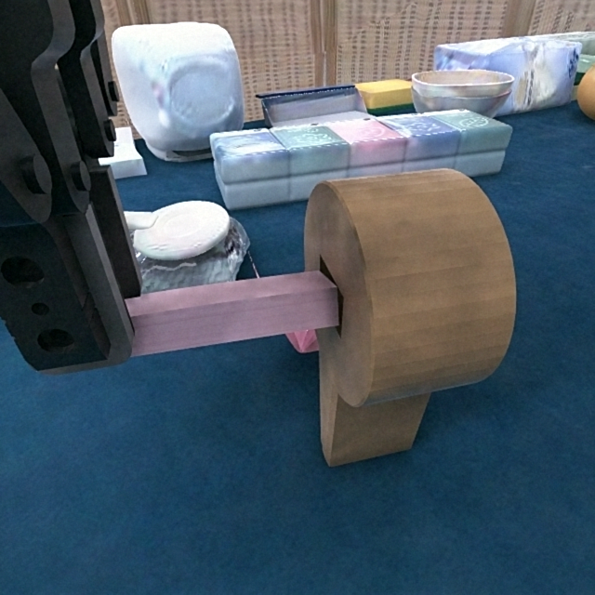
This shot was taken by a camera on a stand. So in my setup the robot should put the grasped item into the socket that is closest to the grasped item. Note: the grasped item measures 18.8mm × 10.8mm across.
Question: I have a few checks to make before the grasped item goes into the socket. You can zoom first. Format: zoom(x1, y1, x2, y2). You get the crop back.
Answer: zoom(110, 100, 430, 420)
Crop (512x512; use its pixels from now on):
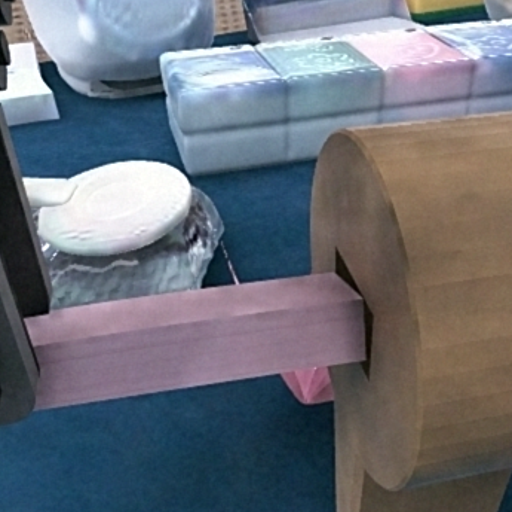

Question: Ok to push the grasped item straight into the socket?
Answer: Not yet. Roll the grasped item 19° clockwise, as seen from its back end. Then guide it straight in.

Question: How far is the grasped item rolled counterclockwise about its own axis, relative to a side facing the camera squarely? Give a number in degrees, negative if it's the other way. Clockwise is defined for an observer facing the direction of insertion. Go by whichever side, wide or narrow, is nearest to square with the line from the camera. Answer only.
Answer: -19
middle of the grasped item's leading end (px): [348, 313]
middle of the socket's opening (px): [351, 311]
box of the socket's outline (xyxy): [334, 245, 373, 383]
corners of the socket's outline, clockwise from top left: [335, 245], [373, 315], [369, 383], [334, 308]
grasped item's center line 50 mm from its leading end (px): [59, 353]
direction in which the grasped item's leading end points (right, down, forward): [0.98, -0.13, 0.17]

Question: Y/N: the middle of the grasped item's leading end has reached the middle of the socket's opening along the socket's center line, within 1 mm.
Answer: yes
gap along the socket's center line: 0.5 mm
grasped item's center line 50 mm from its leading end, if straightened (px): [60, 357]
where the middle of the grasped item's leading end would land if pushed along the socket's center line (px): [351, 313]
